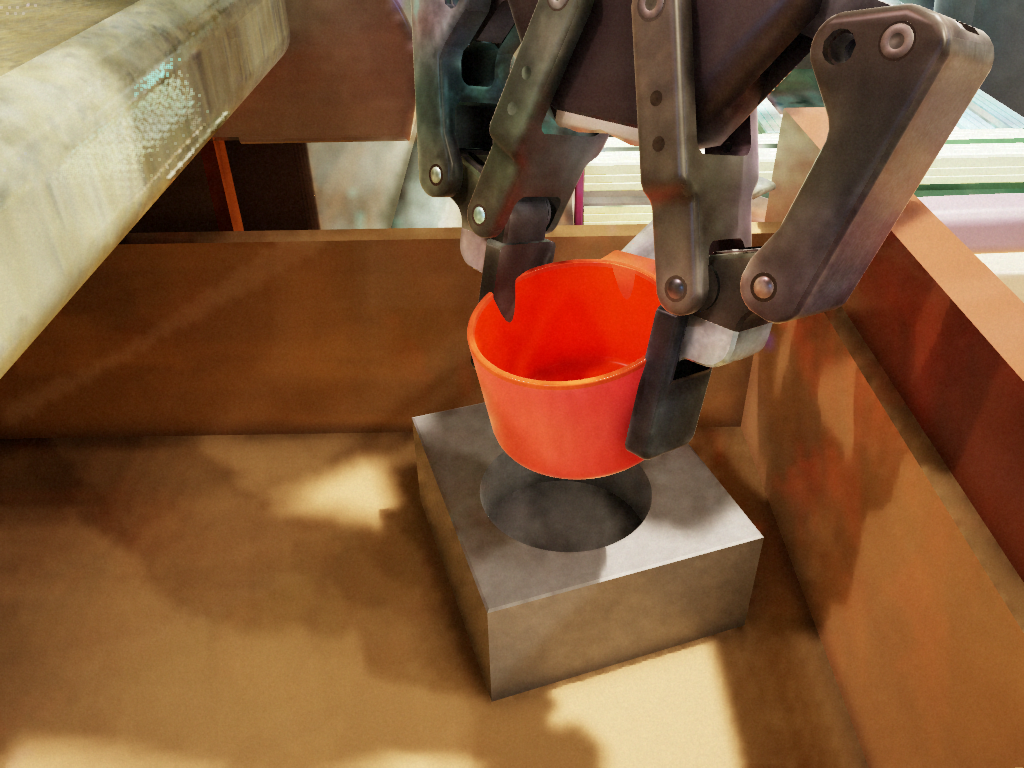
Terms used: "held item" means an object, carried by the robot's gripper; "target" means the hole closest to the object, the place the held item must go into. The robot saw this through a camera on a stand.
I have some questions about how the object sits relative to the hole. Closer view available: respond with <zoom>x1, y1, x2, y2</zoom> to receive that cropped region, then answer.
<zoom>240, 178, 830, 768</zoom>
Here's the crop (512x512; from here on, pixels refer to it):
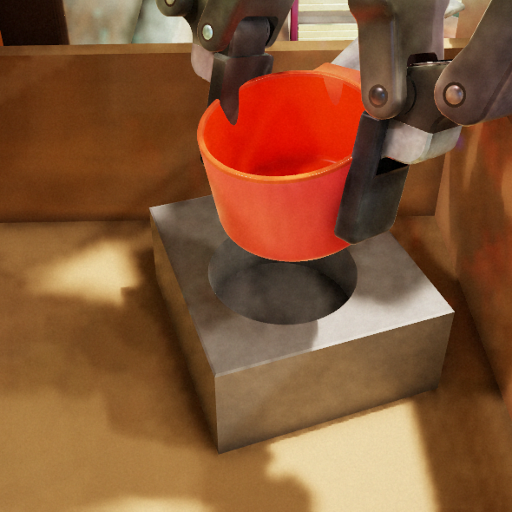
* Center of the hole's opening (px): [282, 269]
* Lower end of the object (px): [299, 208]
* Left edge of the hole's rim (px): [208, 266]
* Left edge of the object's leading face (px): [224, 213]
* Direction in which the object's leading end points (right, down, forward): [0.16, 0.75, 0.64]
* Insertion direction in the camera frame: [0.02, 0.82, 0.57]
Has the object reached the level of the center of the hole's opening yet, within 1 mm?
No
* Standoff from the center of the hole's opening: 41.3 mm
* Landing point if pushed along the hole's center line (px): [295, 301]
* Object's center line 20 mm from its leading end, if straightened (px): [301, 156]
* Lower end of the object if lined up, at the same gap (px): [285, 178]
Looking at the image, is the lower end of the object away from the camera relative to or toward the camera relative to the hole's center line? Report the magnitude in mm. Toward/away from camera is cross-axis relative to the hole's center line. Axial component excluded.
Toward, 16.2 mm
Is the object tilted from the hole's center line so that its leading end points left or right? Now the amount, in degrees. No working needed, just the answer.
Right, 7.7°
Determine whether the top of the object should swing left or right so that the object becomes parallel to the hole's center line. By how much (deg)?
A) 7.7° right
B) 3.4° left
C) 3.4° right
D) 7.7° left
A
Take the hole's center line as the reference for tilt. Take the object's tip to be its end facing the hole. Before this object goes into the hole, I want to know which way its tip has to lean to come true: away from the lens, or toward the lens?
Toward the lens
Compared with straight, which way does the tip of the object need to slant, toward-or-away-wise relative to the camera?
Toward the camera
